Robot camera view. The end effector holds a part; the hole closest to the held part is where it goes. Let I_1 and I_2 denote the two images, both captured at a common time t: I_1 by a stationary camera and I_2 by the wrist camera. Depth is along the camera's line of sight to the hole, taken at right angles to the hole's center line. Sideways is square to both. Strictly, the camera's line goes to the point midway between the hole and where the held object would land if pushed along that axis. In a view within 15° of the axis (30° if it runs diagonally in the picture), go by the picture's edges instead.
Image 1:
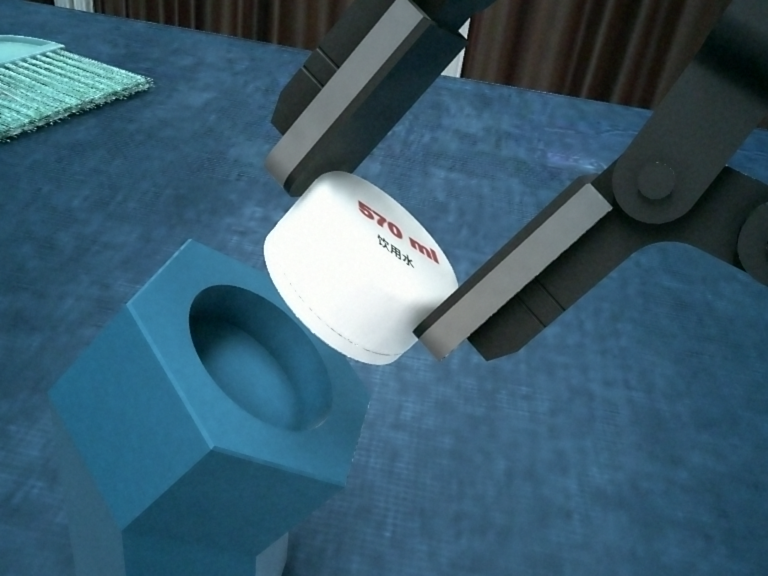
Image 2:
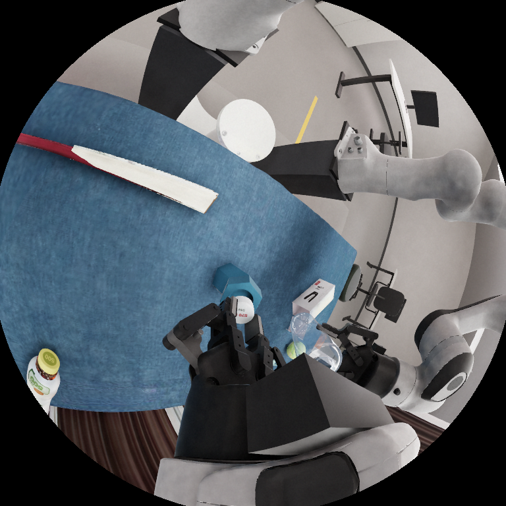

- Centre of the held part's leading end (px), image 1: (333, 295)
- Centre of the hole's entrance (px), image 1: (264, 354)
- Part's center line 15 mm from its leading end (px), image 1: (387, 241)
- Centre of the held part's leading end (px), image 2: (240, 306)
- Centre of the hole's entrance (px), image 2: (240, 300)
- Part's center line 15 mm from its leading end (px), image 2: (240, 313)
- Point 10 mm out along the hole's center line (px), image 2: (240, 303)
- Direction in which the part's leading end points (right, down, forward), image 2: [-0.06, -0.25, 0.97]
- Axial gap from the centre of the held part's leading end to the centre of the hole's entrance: 20.9 mm
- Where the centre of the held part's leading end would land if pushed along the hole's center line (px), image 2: (241, 299)
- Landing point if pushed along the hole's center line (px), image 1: (264, 361)
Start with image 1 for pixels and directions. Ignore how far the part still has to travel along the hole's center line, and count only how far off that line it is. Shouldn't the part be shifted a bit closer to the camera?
No
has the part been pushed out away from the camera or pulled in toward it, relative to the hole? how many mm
pulled in toward the camera, 1.7 mm
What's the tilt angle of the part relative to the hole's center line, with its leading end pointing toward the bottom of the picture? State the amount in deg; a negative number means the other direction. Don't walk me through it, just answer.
2
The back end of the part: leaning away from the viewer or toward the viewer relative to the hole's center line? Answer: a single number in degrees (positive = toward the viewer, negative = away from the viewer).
-1
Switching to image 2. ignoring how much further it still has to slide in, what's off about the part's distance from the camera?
it's too close
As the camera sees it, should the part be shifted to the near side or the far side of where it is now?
the far side
